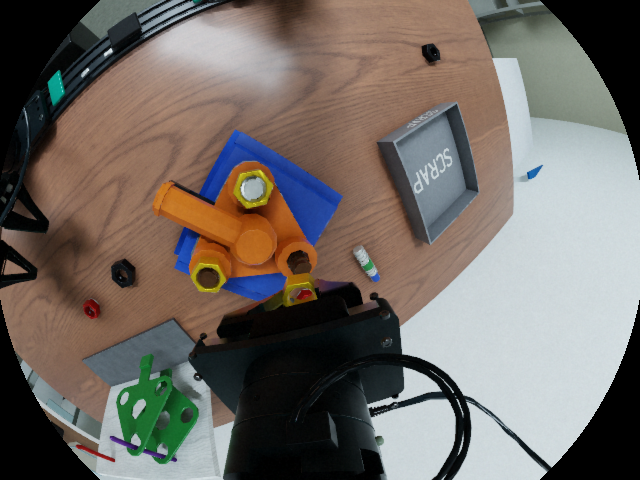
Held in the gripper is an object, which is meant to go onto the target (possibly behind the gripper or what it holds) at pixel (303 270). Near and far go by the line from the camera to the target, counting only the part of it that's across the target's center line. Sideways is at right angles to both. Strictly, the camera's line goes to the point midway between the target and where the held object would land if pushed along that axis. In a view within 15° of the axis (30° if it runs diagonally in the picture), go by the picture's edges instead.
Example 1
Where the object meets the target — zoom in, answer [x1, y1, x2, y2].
[250, 240, 350, 340]
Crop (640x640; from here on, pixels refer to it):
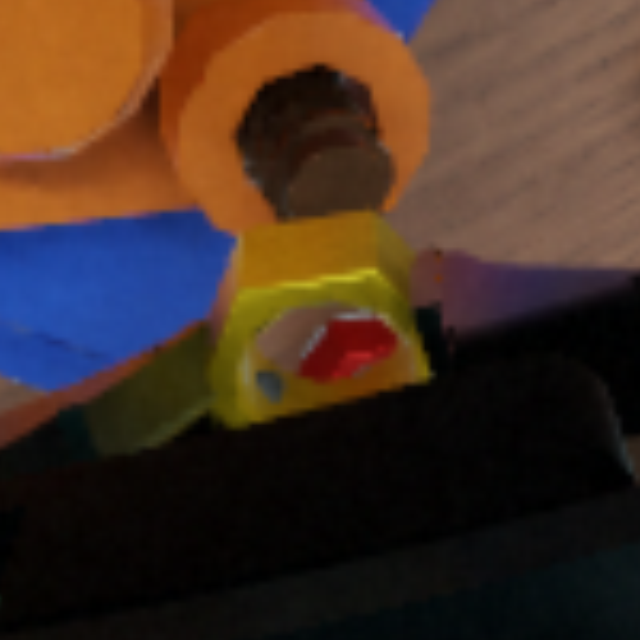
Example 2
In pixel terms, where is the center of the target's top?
(339, 195)
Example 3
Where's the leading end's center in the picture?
(327, 312)
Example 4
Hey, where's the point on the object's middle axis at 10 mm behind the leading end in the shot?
(328, 353)
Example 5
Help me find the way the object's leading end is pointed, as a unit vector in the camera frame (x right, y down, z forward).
[-0.09, -0.34, 0.94]
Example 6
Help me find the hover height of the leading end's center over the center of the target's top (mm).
26.5
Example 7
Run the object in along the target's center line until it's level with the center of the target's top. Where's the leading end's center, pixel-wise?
(275, 219)
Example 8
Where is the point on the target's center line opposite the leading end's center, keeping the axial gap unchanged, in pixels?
(398, 283)
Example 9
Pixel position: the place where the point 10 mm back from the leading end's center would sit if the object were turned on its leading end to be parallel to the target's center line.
(350, 352)
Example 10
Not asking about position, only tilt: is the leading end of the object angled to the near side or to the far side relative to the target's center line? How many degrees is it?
8° to the far side
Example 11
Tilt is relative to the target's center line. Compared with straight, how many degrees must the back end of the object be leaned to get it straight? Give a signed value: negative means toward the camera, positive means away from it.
+8°
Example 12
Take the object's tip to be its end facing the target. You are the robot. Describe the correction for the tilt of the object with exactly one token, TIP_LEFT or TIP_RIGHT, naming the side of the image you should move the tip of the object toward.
TIP_LEFT
